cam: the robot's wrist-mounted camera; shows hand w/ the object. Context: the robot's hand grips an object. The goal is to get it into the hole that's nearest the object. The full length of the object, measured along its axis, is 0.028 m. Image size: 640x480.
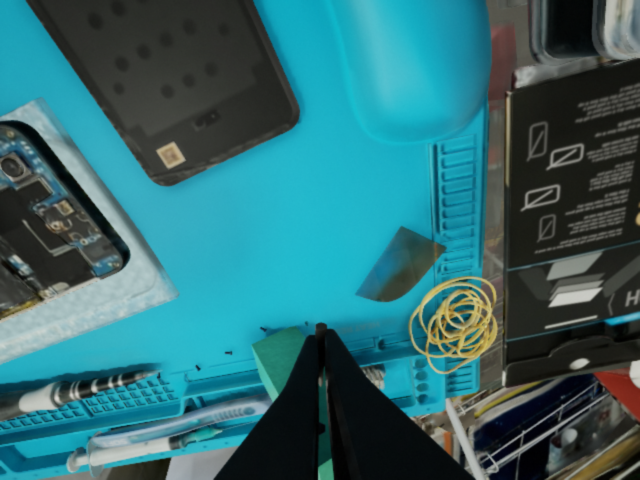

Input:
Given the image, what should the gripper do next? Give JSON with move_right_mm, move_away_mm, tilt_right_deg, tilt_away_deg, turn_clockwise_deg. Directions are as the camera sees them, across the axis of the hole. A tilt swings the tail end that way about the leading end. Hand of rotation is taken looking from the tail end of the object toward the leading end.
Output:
{"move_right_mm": -3.2, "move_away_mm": 6.8, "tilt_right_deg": -7, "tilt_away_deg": 1, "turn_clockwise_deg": 0}
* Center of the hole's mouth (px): (319, 428)
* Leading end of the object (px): (320, 385)
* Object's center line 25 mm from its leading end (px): (321, 332)
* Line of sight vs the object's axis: 40°
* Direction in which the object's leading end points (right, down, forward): [-0.01, 0.89, 0.45]
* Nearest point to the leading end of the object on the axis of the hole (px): (309, 372)
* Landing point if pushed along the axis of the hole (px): (330, 442)
